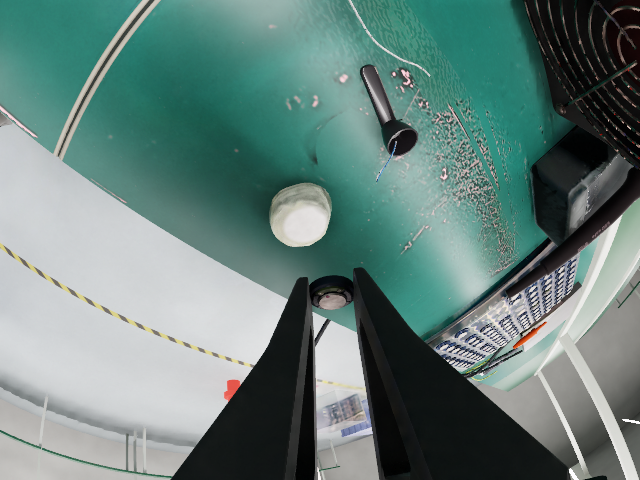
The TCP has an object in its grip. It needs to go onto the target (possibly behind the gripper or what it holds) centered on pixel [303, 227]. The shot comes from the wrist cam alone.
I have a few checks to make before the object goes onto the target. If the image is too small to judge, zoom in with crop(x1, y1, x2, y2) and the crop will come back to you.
crop(220, 160, 400, 340)
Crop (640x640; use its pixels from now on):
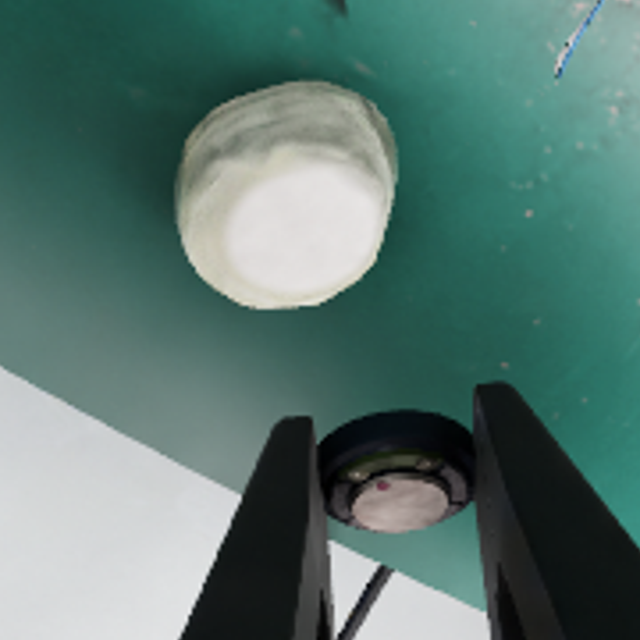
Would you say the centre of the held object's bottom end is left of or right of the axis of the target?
right
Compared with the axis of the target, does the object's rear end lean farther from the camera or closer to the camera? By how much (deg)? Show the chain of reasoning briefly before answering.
If it were straight, the object would be seen about 54° from end-on
It's seen about 55° from end-on
Its rear end leans 55 - 54 = 1° farther from the camera, so its leading end points closer to the camera
So: farther, 1 deg
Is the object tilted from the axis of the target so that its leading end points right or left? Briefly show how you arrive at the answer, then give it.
Leading end at (395, 462)
10 mm back along its center line: (405, 554)
If it were straight, that would be at (423, 549)
The difference has a component of 18.8 px left
At about 11.46 px/mm, that's 18.8 / 11.46 = 1.6 mm
Its rear end leans asin(1.6 / 10) = 9° that way, so its leading end points right
So: right
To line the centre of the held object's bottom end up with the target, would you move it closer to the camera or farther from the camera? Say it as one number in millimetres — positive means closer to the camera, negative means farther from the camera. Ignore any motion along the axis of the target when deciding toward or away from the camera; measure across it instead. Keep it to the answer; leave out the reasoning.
+4.6
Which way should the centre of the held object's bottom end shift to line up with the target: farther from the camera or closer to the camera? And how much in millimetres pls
closer, 4.6 mm
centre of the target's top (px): (296, 240)
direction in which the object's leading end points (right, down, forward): [-0.06, -0.70, 0.72]
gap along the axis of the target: 29.4 mm
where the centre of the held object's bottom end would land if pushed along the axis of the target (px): (332, 262)
